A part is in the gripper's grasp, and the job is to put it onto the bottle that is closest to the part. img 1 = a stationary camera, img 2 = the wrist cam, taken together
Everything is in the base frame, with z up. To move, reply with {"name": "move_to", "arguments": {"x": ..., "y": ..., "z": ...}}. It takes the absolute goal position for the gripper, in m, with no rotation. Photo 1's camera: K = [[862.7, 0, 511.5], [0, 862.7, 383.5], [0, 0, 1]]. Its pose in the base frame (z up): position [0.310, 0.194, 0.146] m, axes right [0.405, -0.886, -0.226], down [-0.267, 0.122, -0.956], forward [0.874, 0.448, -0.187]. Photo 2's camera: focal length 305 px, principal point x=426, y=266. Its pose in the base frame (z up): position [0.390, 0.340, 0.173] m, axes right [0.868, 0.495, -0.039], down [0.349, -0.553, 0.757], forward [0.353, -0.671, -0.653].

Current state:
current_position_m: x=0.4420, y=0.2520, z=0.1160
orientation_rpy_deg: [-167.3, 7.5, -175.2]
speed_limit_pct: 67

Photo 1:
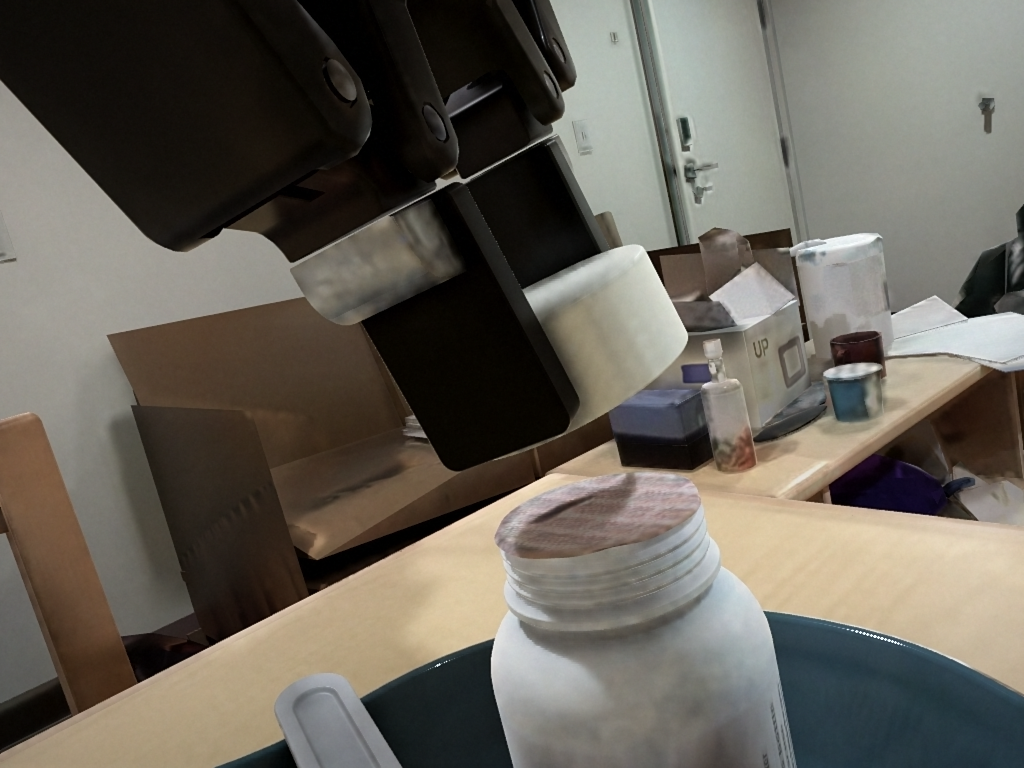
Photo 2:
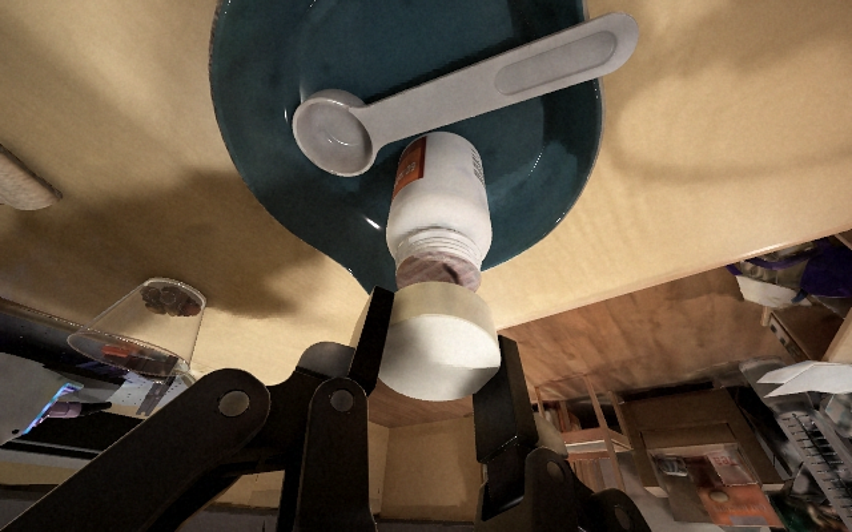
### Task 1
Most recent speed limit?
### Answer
67%
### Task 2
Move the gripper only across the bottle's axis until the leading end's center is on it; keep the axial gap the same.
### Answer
{"name": "move_to", "arguments": {"x": 0.4423, "y": 0.2517, "z": 0.1160}}
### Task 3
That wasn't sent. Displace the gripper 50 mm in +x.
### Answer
{"name": "move_to", "arguments": {"x": 0.4920, "y": 0.2520, "z": 0.1160}}
